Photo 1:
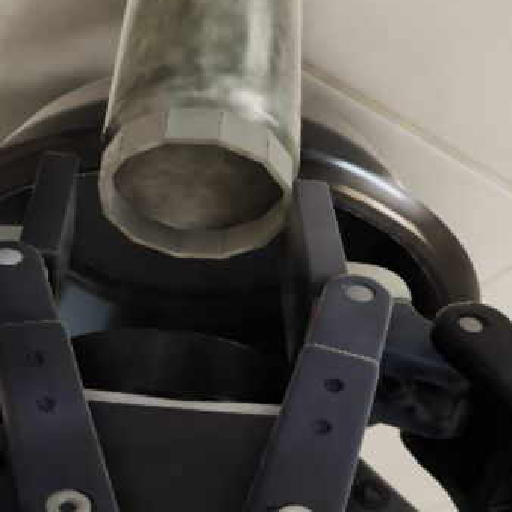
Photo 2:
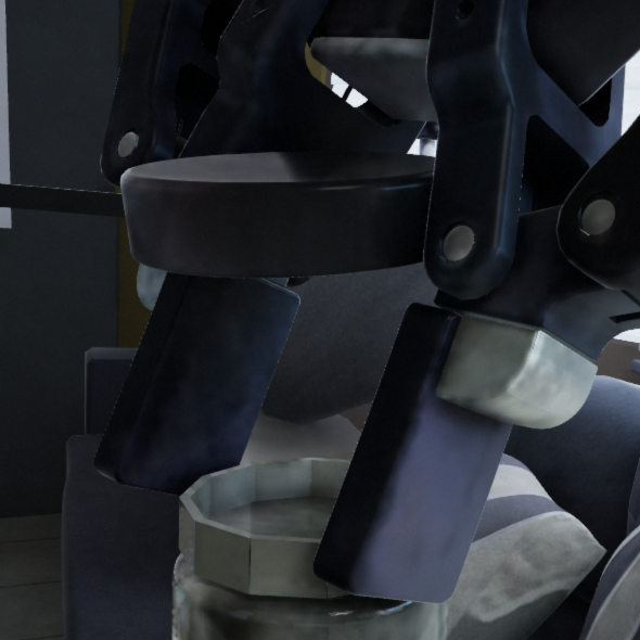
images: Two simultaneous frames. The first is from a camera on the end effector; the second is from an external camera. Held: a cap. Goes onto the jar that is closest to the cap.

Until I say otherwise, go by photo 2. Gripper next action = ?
Tilt the cap's tail end 7 deg right and 6 deg to the far side, pivoting on its leading end. Shift the cap 3.2 mm right and 0.8 mm to the far side. Then slide it straight on.
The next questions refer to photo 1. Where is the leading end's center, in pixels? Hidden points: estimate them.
[169, 375]
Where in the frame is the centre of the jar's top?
[195, 202]
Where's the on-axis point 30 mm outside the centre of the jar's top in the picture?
[182, 334]
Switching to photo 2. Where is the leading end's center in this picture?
[304, 244]
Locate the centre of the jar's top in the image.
[318, 494]
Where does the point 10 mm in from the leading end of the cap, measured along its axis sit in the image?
[298, 172]
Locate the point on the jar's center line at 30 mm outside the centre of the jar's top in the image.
[326, 295]
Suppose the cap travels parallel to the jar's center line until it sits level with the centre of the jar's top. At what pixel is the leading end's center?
[296, 496]
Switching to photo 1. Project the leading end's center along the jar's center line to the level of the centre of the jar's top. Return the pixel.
[186, 210]
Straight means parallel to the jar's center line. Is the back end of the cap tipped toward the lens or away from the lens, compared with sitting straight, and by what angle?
Away from the lens, 9°
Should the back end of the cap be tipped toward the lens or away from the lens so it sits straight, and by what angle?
Toward the lens, 9°
